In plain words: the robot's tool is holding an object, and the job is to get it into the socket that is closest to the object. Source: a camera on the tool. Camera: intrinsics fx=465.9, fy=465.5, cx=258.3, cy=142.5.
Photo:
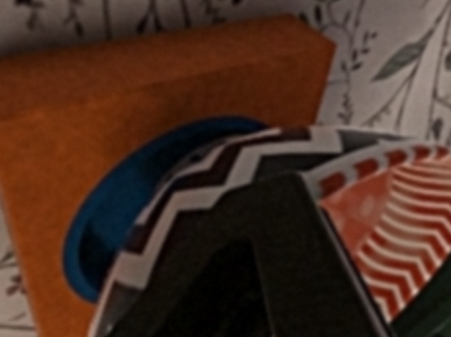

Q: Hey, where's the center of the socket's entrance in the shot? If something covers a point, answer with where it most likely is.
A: (189, 219)
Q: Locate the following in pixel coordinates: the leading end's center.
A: (215, 194)
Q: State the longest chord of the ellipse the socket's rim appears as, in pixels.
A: 227
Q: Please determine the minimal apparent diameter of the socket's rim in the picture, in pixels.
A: 128
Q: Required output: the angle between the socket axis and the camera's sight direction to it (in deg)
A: 55.5
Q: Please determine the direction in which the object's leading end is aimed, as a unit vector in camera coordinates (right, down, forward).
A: [-0.53, -0.61, 0.59]
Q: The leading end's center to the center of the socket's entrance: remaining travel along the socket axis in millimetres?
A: 3.4 mm
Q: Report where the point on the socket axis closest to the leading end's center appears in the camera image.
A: (194, 226)
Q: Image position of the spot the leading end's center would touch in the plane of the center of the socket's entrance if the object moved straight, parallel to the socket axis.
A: (210, 187)
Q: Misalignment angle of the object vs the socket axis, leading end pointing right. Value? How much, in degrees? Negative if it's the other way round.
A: 3.3
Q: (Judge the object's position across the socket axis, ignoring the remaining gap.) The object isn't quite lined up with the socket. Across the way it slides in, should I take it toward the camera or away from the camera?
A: away
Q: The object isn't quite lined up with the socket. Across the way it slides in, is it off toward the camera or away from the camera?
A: toward
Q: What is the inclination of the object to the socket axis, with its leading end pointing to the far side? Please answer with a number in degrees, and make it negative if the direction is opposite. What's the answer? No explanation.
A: -0.3
